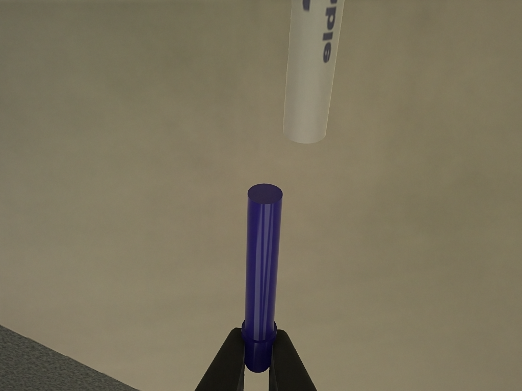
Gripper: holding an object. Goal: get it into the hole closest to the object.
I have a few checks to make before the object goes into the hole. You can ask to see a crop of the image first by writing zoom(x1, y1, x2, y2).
zoom(130, 80, 370, 320)
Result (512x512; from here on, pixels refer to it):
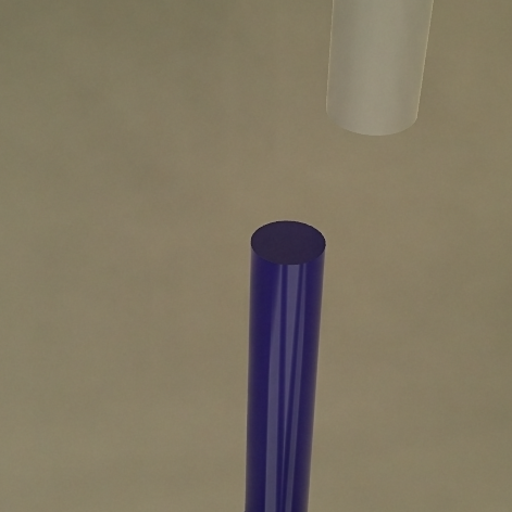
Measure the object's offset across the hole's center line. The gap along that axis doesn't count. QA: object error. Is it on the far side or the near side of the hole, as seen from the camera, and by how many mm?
Near side, 15 mm
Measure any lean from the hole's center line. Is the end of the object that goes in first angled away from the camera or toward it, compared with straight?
away
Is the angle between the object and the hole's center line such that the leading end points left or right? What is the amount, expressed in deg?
0°
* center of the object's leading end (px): (288, 242)
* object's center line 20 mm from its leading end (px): (280, 416)
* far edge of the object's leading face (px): (291, 220)
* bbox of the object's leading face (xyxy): [250, 220, 325, 265]
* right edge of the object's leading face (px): (325, 244)
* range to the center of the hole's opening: 8.5 cm
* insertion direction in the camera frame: [0.03, -0.76, -0.64]
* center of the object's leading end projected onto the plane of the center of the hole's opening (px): (289, 210)
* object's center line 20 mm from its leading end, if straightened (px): (281, 406)
